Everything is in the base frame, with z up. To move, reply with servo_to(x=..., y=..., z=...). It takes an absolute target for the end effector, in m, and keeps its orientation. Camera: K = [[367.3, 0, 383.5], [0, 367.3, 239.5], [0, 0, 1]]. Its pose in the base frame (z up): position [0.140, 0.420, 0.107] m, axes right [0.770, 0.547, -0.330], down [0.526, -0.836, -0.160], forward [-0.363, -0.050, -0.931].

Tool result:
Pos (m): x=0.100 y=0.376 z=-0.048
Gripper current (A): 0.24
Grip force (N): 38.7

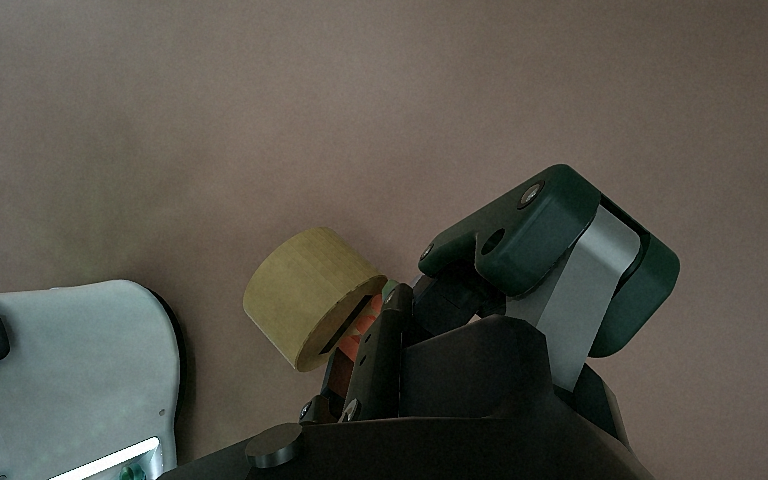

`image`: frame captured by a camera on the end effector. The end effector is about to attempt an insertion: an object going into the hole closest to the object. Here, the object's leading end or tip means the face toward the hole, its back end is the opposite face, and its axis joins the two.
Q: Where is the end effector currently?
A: x=0.100 y=0.376 z=-0.048
